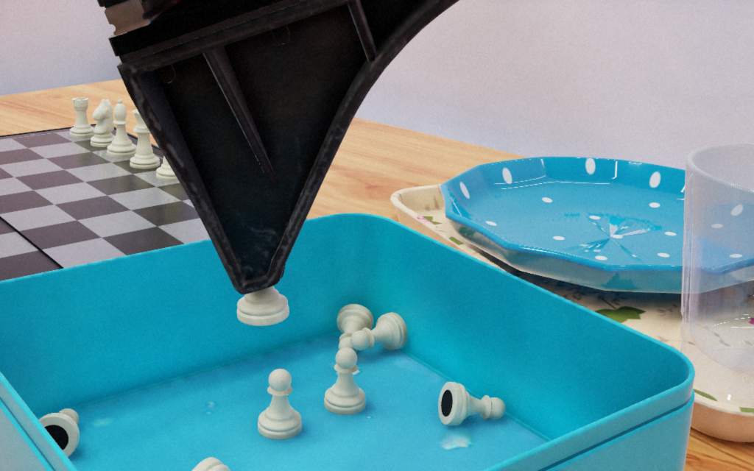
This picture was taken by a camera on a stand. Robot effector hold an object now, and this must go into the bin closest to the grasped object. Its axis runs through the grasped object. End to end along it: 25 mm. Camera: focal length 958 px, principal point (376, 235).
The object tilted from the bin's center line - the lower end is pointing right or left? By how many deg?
Right, 3 degrees
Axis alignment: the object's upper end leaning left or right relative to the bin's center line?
Left
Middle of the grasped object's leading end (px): (263, 315)
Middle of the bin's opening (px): (308, 329)
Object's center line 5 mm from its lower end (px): (262, 301)
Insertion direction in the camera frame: [-0.04, 0.94, 0.34]
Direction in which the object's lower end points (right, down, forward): [0.02, 0.94, 0.33]
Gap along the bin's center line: 5 mm
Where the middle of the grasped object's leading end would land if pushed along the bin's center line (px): (263, 330)
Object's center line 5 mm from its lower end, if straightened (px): (263, 301)
